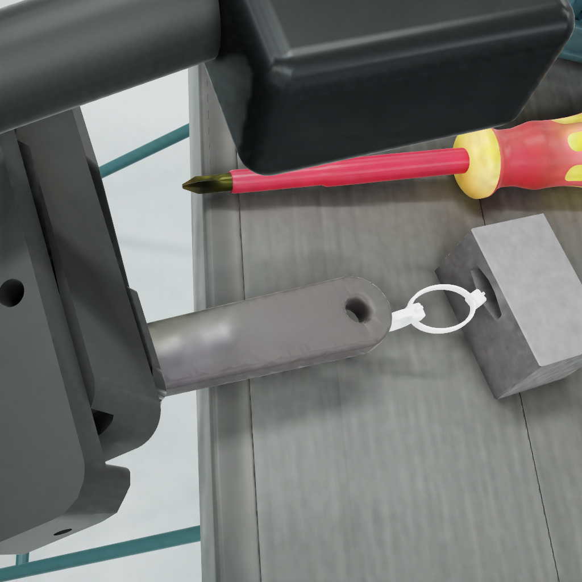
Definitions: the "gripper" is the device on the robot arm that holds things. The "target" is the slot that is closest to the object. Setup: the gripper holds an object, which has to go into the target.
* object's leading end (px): (484, 297)
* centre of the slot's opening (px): (485, 292)
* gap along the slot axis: 0.1 mm
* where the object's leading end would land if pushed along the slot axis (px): (485, 297)
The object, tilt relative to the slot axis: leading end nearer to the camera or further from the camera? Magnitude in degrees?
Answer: 2° further
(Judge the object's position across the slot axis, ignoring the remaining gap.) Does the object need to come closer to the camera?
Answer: Yes.
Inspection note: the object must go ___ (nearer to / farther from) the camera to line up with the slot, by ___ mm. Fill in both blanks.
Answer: Nearer to, 1.1 mm
